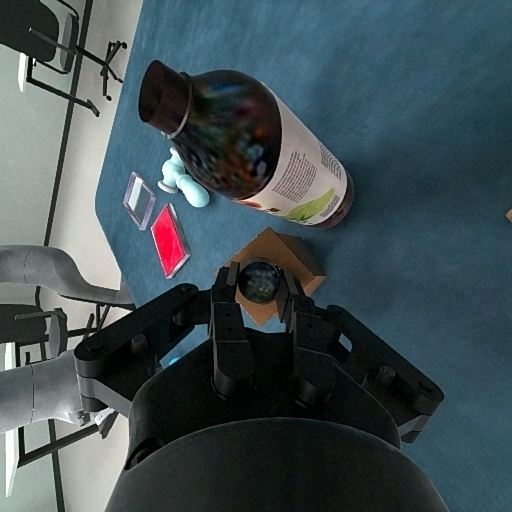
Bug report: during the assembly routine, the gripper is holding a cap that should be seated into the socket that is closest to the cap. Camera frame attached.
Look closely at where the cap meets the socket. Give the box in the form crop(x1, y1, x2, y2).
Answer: crop(200, 210, 300, 310)
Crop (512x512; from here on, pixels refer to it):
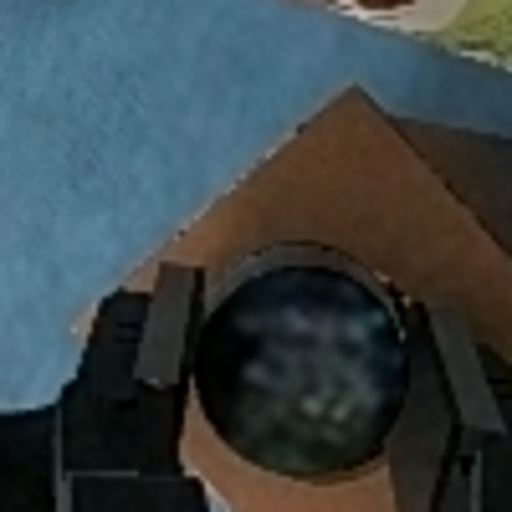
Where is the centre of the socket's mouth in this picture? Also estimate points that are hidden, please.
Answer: x=324, y=371
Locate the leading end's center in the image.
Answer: x=297, y=338
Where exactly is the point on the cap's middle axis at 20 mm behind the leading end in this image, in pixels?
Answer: x=302, y=380
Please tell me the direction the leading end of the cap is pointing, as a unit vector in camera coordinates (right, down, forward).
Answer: [-0.03, -0.19, 0.98]
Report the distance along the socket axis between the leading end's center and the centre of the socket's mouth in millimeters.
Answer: Can't tell exactly when looking along the axis: about 1 to 21 mm. A look from the side would settle it.
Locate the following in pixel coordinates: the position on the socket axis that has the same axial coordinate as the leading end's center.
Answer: x=325, y=373
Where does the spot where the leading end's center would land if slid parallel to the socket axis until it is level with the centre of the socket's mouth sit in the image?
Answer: x=297, y=337
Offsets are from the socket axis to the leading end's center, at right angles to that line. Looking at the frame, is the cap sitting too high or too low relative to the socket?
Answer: Too high
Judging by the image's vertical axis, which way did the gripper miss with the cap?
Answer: Up
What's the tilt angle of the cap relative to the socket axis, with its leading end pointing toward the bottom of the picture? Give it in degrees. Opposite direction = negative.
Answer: -15
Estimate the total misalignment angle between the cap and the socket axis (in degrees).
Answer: 15°
